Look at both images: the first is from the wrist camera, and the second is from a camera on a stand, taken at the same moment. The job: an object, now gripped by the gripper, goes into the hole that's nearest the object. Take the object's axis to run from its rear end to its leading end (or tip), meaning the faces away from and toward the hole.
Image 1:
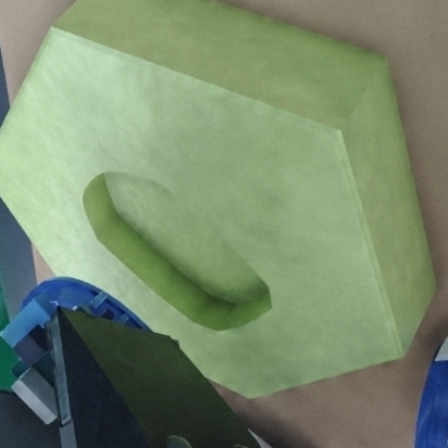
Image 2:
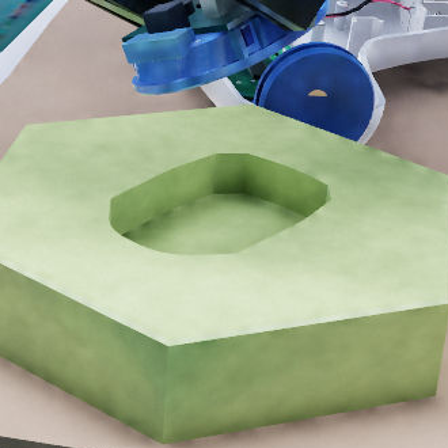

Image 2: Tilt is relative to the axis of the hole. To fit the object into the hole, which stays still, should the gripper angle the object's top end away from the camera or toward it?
Angle the top end 6 degrees toward the camera.
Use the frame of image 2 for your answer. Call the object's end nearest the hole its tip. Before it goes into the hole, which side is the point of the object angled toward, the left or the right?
It's angled toward the right.
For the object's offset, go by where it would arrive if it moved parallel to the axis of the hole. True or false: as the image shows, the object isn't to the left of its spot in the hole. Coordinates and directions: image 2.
True
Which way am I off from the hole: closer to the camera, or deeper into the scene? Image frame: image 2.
Deeper into the scene.
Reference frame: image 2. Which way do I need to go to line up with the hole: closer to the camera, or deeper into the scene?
Closer to the camera.
